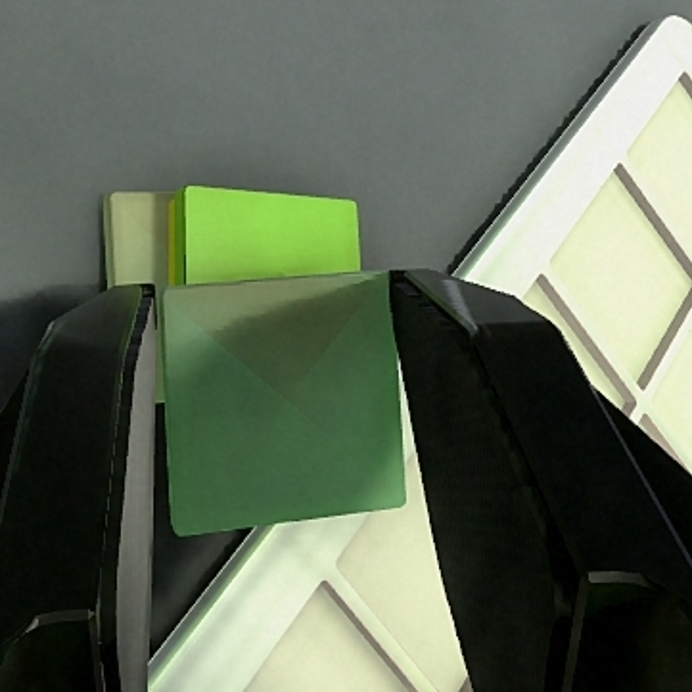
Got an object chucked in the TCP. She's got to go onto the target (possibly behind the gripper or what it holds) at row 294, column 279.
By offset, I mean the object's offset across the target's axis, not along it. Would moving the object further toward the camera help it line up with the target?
No
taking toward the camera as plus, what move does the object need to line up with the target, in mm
-7.0 mm
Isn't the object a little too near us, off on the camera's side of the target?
Yes
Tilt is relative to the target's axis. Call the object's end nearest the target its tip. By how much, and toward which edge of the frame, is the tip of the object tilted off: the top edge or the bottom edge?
10.1° toward the top edge
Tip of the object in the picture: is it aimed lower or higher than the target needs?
higher
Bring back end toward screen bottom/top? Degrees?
Toward screen top, 10.1°
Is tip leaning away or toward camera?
away
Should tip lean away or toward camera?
toward
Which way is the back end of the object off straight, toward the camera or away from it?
Toward the camera, by 18.5°.
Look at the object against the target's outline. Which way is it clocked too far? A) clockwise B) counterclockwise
B
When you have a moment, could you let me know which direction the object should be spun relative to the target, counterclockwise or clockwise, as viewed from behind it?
Clockwise
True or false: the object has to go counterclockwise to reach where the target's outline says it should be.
False.
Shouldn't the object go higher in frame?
Yes
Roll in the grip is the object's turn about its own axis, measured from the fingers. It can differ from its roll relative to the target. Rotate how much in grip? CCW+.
-2.8°
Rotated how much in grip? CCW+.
+2.8°
